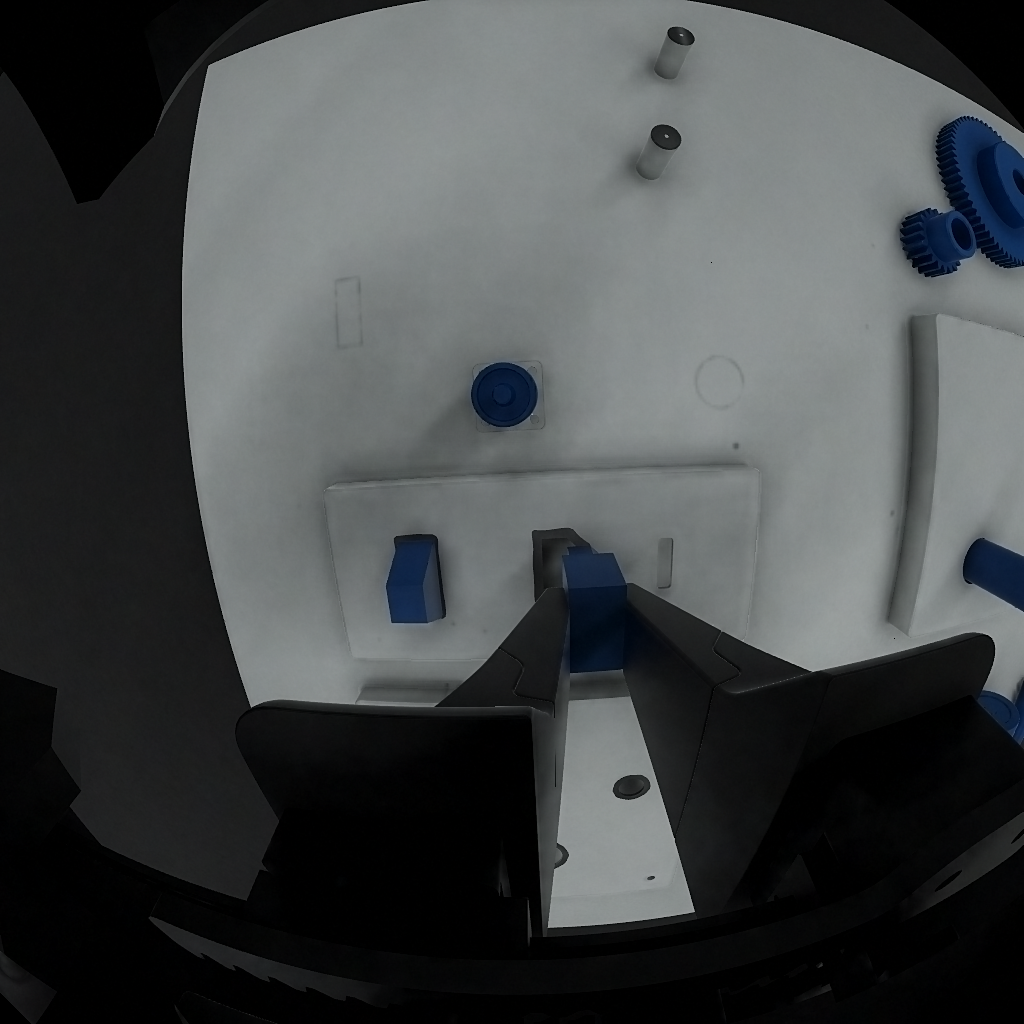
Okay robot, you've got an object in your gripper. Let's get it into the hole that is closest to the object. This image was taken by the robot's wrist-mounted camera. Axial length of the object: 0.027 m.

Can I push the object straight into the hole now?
Not yet. Swing the object's rear end 5° toward the camera, pivoting on its leading end. Shift the object 5.0 mm left and 1.9 mm toward the camera. Then slide it straight in.
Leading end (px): [582, 575]
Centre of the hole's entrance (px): [562, 572]
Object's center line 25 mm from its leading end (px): [596, 627]
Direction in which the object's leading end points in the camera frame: [0.02, -0.32, 0.95]
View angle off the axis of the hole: 21°
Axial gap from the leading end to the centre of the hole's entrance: 1.0 mm
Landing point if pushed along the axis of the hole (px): [582, 574]
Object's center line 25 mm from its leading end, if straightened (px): [594, 618]
